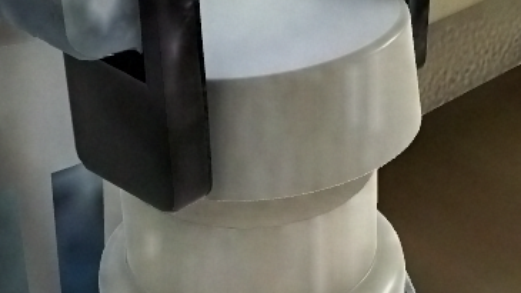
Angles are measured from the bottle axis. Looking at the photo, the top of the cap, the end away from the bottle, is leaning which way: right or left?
left
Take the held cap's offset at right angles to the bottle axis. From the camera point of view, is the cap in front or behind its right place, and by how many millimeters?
In front, 4 mm
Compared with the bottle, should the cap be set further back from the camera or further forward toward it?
Further back
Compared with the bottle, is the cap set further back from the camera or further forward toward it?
Further forward
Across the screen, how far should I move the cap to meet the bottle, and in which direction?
4 mm to the left
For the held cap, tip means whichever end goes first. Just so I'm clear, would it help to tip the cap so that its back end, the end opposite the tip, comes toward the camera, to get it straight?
Yes
